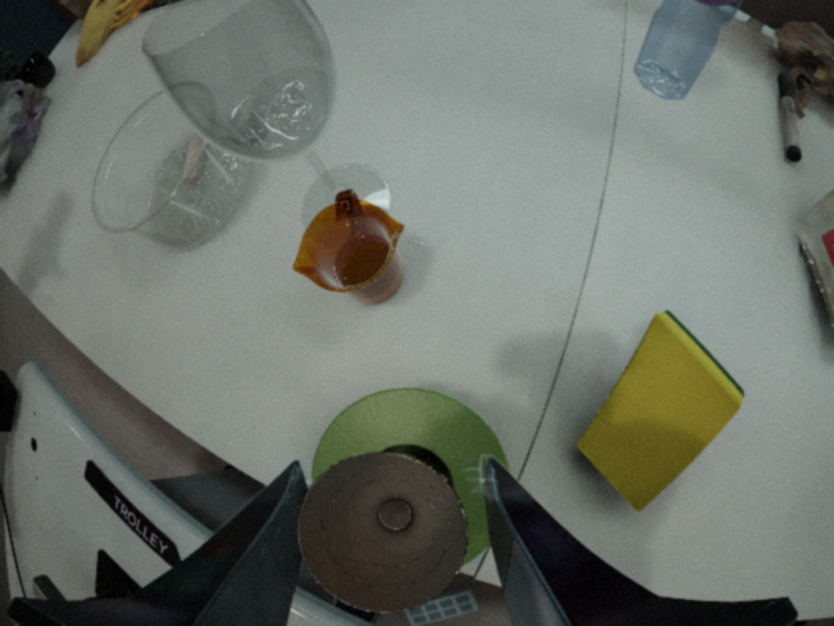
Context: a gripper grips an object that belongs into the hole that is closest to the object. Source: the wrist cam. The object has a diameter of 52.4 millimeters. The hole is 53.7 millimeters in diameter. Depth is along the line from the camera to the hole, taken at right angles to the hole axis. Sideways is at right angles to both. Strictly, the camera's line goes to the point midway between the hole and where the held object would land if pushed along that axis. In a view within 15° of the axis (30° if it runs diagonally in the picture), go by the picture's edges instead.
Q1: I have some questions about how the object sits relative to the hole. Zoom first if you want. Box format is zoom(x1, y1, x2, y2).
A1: zoom(240, 336, 530, 626)
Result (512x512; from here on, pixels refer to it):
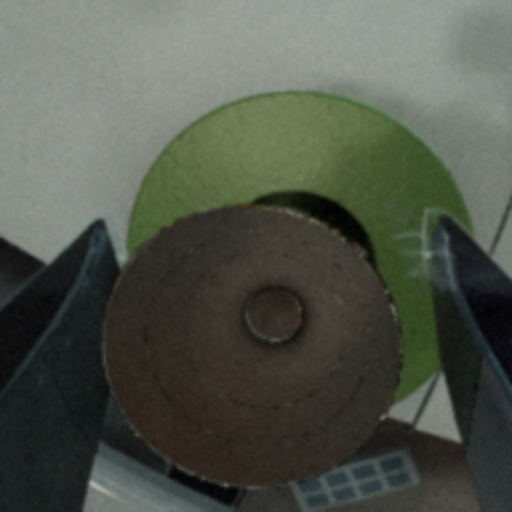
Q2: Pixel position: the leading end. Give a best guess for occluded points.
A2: (293, 288)
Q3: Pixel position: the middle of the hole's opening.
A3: (294, 269)
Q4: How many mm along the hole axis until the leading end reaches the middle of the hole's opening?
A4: Can't tell exactly at this size: about 0 to 21 mm. A closer look would settle it.
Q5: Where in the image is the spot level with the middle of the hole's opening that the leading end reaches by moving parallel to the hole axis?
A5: (296, 282)
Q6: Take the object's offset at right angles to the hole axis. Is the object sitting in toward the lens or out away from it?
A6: out
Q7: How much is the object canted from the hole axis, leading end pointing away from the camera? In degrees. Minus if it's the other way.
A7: 14
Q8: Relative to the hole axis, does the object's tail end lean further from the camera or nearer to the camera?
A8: nearer
